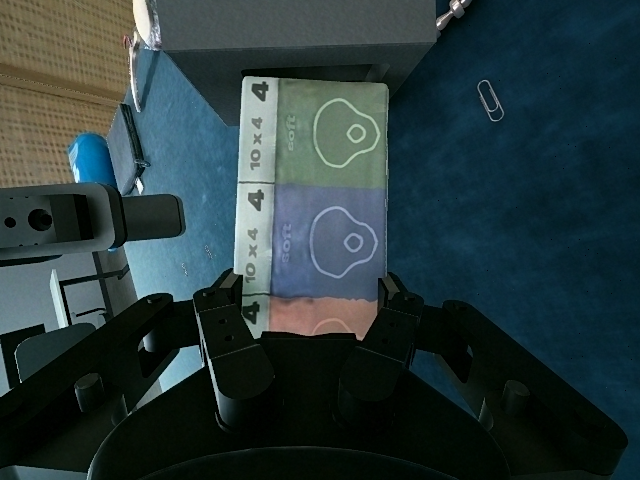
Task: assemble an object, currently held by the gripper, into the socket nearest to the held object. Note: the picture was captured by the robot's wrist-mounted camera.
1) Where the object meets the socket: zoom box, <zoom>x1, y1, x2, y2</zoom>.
<zoom>140, 0, 530, 390</zoom>
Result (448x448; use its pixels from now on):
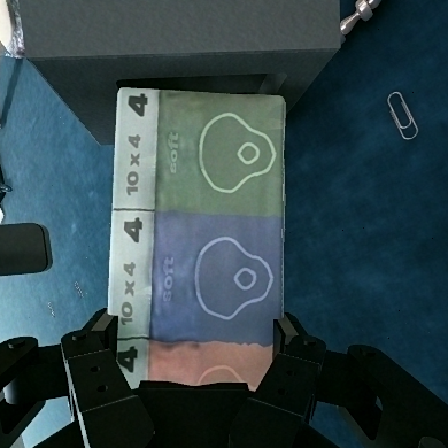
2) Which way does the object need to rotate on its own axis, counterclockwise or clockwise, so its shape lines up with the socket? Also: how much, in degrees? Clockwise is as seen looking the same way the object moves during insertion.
Clockwise, 3°
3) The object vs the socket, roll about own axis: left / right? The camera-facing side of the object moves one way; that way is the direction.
Left
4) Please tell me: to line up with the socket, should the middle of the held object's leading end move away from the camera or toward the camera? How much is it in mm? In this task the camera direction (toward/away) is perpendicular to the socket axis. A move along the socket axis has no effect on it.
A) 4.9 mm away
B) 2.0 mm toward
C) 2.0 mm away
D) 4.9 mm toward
A
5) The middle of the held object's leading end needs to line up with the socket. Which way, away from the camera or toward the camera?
Away
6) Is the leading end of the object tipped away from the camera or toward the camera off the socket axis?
Away
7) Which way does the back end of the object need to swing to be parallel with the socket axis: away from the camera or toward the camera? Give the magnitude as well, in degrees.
Away, 9°
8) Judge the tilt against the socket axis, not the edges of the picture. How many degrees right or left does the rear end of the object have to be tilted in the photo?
6° right.
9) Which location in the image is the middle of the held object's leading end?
(201, 118)
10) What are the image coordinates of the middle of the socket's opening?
(200, 103)
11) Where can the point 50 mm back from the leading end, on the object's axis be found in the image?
(198, 215)
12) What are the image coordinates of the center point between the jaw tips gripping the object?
(196, 318)
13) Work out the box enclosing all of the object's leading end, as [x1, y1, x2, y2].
[118, 84, 284, 143]
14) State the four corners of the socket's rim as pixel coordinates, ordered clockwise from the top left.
(114, 79), (289, 72), (259, 119), (133, 125)
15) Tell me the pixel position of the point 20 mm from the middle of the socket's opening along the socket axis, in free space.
(202, 142)
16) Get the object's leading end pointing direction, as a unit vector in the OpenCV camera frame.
[0.03, -1.00, 0.04]
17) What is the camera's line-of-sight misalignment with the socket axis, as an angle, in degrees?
67°
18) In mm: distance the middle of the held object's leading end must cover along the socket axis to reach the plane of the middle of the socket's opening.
9.7 mm
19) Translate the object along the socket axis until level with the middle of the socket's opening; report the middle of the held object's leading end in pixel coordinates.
(199, 98)
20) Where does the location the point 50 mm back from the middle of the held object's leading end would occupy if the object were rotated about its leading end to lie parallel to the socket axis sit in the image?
(208, 217)
